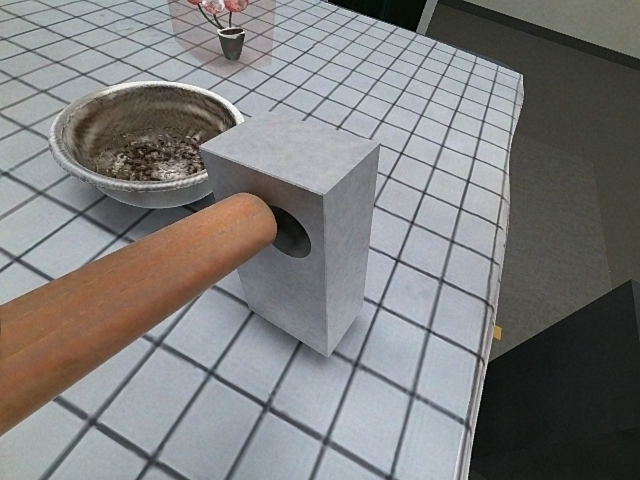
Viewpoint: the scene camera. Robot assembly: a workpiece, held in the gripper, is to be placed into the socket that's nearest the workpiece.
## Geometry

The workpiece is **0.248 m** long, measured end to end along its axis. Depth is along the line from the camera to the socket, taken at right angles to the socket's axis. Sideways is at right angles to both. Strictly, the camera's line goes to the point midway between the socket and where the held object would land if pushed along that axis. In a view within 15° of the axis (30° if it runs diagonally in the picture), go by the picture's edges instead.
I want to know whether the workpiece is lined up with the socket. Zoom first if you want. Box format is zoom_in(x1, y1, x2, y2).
zoom_in(0, 100, 370, 470)
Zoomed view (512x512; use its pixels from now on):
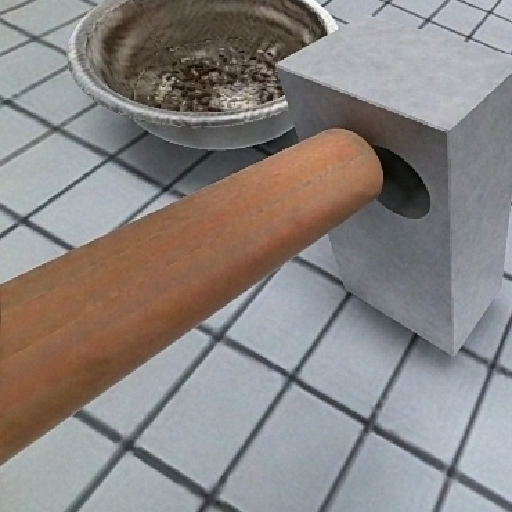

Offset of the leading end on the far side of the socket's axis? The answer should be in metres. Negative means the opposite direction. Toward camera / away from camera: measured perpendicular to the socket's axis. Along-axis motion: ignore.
+0.0040

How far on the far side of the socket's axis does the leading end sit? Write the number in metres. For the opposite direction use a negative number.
+0.0040

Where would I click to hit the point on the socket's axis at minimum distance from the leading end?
(385, 188)

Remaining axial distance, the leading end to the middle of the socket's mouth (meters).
0.0031 m

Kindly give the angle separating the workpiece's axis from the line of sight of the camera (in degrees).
49

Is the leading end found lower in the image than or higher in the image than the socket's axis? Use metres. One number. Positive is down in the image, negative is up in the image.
-0.0126

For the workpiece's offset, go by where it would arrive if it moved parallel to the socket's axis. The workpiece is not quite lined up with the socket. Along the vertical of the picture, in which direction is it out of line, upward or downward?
Upward

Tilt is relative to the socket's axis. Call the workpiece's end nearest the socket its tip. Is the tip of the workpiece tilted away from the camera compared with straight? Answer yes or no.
yes

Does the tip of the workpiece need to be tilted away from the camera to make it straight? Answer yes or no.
no

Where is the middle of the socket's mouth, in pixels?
(391, 183)

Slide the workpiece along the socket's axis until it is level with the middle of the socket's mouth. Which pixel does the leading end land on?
(360, 157)

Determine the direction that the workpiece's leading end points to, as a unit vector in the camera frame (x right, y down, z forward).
[0.52, -0.44, 0.74]

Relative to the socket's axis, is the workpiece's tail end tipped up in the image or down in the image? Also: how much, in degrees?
6° up

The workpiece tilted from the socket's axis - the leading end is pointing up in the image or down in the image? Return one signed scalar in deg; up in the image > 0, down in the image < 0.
-6

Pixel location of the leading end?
(353, 163)

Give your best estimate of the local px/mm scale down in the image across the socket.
3.2
